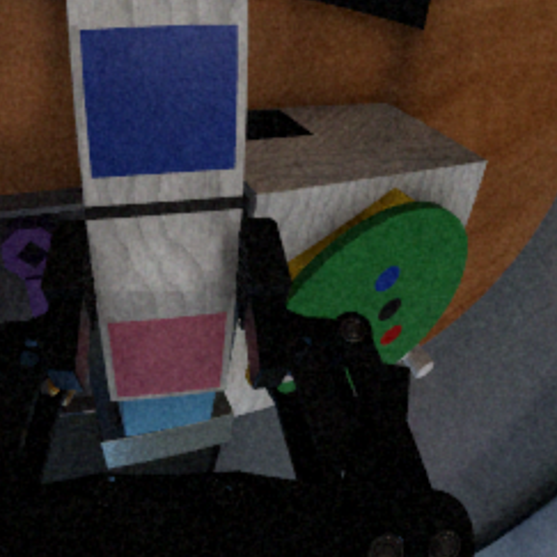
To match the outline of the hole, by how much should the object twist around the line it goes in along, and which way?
Anticlockwise, 8°.
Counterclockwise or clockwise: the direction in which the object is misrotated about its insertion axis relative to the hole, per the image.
clockwise
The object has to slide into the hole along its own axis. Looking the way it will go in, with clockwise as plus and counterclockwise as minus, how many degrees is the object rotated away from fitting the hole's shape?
+8°
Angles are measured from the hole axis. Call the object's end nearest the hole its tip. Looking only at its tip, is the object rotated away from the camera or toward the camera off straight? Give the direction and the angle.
Toward the camera, 4°
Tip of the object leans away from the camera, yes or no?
No
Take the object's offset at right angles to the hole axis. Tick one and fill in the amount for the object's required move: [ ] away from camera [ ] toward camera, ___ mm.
Away from camera, 20.1 mm
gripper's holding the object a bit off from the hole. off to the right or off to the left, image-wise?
to the right
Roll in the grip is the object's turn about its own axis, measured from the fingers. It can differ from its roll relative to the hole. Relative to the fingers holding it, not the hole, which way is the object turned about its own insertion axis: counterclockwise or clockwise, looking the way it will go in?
Counterclockwise
